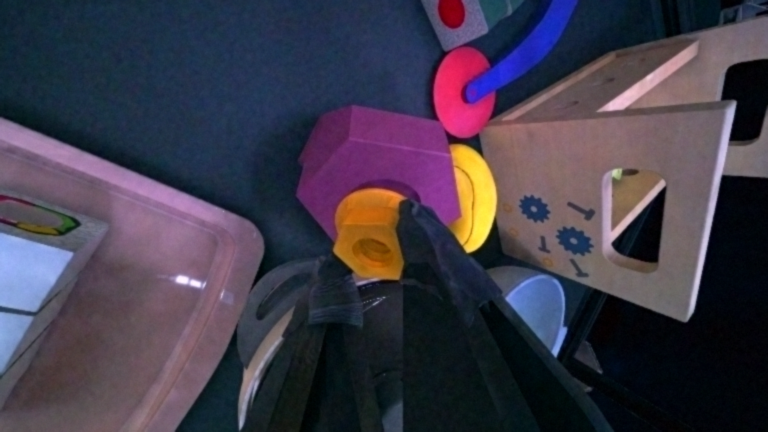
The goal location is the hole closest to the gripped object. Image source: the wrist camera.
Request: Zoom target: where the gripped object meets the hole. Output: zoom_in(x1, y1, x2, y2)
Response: zoom_in(250, 0, 550, 300)
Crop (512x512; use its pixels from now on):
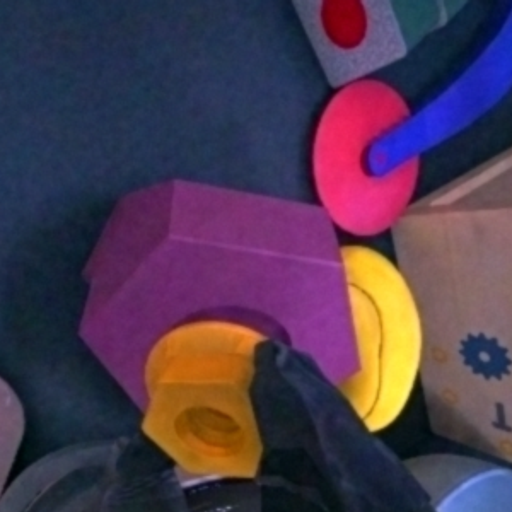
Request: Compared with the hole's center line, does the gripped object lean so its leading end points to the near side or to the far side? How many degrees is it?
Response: 10.7° to the far side
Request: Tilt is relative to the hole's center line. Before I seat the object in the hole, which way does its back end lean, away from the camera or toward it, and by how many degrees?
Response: Toward the camera, by 10.7 degrees.
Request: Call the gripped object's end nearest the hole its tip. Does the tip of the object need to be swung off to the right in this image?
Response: No.
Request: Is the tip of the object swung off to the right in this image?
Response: Yes.
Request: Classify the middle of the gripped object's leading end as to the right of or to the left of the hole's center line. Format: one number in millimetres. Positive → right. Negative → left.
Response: -1
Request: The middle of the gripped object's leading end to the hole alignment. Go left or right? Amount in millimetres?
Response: 1 mm right
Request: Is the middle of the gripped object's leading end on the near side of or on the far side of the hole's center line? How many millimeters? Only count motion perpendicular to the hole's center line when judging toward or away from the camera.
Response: 20 mm to the near side
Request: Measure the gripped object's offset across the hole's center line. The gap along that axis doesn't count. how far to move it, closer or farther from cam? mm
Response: farther, 20 mm
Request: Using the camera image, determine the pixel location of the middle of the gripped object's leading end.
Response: (225,389)
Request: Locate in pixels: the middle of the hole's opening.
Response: (227,354)
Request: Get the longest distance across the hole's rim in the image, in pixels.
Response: 130
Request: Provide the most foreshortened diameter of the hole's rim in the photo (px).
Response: 87
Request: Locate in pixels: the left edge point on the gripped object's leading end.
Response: (148,377)
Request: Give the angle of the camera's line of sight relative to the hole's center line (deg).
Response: 48.0
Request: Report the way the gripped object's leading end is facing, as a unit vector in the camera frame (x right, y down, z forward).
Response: [0.24, -0.62, 0.75]
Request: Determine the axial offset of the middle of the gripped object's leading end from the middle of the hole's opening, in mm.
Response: 28
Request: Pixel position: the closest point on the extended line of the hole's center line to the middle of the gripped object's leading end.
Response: (229,438)
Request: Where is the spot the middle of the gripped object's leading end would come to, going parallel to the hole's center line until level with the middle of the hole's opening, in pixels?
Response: (223,301)
